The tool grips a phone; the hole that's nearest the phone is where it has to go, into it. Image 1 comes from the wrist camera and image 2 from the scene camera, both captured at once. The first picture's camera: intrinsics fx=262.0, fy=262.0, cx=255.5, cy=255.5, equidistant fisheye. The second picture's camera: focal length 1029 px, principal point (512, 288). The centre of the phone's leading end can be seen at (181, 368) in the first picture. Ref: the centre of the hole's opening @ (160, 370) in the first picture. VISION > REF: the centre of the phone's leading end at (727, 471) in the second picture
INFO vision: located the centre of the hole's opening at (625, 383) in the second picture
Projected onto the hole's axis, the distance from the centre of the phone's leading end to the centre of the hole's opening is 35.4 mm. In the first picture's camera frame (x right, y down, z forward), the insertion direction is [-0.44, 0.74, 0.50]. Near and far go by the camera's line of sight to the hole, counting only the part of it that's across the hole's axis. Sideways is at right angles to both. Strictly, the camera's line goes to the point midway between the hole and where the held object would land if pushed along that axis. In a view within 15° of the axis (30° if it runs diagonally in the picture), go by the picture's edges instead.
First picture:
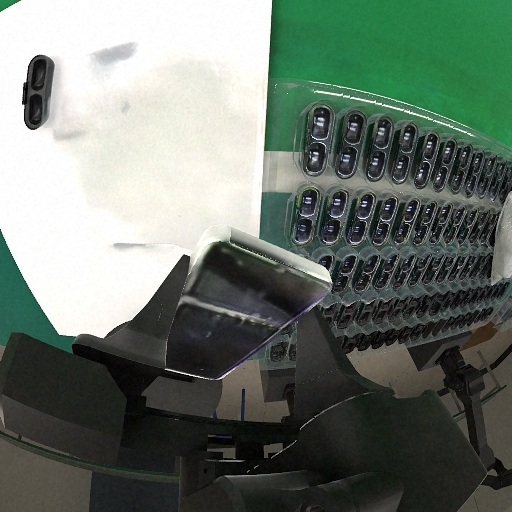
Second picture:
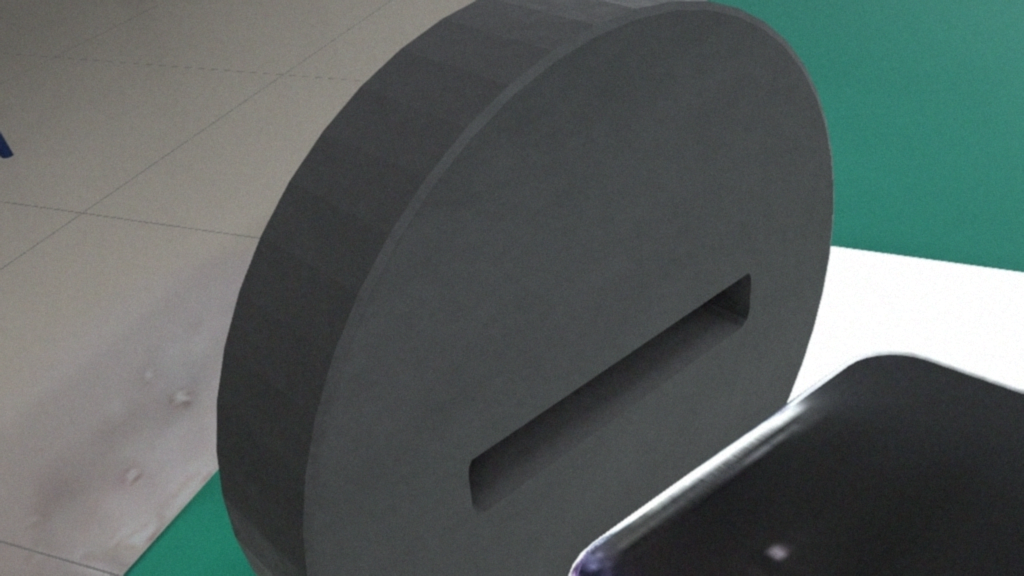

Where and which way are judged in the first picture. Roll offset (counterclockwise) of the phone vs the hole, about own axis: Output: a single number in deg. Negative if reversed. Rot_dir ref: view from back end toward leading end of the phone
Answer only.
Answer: 0
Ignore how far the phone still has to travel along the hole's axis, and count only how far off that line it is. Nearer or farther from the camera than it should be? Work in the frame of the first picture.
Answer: nearer
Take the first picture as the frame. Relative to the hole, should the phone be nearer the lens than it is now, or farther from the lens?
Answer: Farther
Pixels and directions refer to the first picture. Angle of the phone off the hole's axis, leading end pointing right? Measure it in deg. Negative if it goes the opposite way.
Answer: -5
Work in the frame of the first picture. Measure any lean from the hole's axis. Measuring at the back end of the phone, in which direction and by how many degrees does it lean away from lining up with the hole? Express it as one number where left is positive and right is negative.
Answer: -5°
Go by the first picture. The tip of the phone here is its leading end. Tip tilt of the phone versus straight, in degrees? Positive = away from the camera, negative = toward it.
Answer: +6°
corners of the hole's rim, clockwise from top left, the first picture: (125, 356), (195, 372), (195, 383), (123, 367)
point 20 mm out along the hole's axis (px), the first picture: (163, 362)
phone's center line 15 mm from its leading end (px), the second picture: (807, 512)
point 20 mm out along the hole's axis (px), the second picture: (709, 429)
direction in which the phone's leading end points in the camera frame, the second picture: [-0.62, -0.27, 0.74]
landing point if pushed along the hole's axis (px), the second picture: (565, 378)
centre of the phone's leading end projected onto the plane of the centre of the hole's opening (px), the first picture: (173, 382)
